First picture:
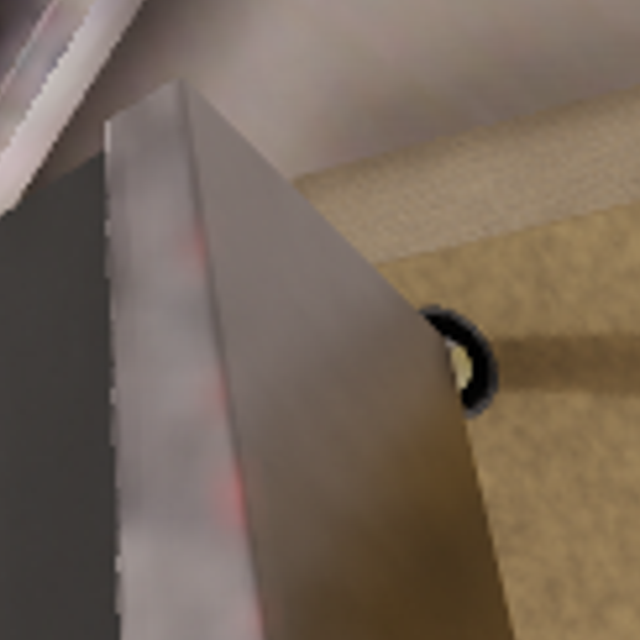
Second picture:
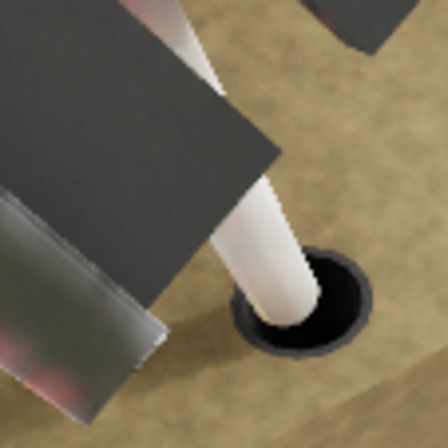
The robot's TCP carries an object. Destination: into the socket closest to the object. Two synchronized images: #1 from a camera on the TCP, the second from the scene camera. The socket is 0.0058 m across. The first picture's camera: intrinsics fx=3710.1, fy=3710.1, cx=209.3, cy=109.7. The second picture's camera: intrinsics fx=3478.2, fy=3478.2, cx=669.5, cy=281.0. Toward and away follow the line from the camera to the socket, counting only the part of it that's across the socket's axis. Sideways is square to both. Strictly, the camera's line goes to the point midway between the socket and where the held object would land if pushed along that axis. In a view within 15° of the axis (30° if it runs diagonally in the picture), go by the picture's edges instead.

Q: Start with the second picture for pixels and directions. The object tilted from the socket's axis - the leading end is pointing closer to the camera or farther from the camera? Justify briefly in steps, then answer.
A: Leading end at (286, 295)
10 mm back along its center line: (232, 206)
If it were straight, that would be at (269, 163)
The difference has a component of 32.5 px closer to the camera
At about 16.8 px/mm, that's 32.5 / 16.8 = 1.9 mm
Its rear end leans asin(1.9 / 10) = 11° that way, so its leading end points farther from the camera
Answer: Farther
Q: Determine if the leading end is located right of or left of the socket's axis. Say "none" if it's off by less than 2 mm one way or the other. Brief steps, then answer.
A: Leading end at (286, 295), socket at (302, 302)
Gap along the axis ≈ 1.3 mm
Pushed straight in, it lands at (288, 311)
Its miss has a component of 14.6 px left
Scale that way ≈ 20.69 px/mm
Offset = 14.6 / 20.69 = 0.7 mm
Answer: none
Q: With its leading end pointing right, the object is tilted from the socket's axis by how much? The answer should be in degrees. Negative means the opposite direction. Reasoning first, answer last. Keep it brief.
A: Leading end at (286, 295)
10 mm back along its center line: (232, 206)
If it were straight, that would be at (269, 163)
The difference has a component of 42.2 px left
At about 21.97 px/mm, that's 42.2 / 21.97 = 1.9 mm
Its rear end leans asin(1.9 / 10) = 11° that way, so its leading end points right
Answer: +11
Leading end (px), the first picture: (444, 367)
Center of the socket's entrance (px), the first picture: (446, 363)
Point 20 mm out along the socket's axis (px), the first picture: (235, 505)
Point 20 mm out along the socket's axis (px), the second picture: (267, 26)
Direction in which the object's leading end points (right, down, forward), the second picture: [0.15, 0.41, 0.90]
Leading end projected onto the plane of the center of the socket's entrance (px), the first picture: (456, 358)
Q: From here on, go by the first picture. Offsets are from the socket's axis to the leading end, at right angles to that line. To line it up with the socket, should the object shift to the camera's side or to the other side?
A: the other side
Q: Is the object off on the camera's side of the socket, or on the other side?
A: the camera's side
